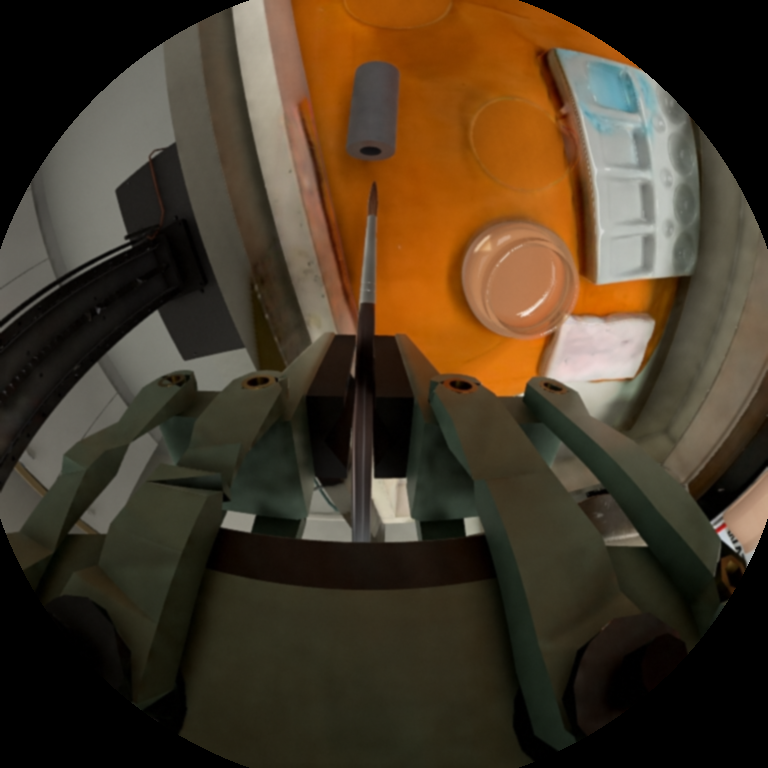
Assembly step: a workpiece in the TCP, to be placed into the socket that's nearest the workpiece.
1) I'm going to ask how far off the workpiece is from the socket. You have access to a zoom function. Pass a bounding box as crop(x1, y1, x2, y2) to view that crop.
crop(320, 100, 480, 260)
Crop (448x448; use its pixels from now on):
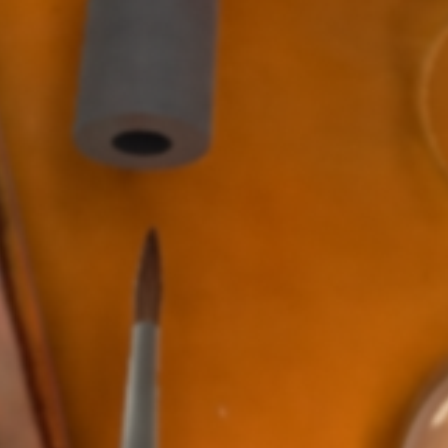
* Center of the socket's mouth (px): (141, 143)
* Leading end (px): (152, 226)
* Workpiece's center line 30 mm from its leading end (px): (141, 398)
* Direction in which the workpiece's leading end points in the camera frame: [0.04, -0.99, -0.11]
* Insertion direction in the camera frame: [0.05, -0.94, -0.33]
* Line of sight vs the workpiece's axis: 54.9°

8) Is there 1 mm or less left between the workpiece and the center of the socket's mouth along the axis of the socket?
No
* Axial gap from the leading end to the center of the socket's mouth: 13.2 mm
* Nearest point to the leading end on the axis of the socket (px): (136, 217)
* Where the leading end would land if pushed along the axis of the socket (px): (157, 154)

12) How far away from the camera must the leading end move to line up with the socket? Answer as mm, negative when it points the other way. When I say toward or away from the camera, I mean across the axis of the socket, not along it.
-3.6

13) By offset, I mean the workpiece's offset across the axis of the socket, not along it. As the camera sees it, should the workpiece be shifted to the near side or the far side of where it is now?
the near side

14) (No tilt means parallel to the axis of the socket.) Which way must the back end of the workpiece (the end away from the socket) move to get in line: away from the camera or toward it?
Away from the camera
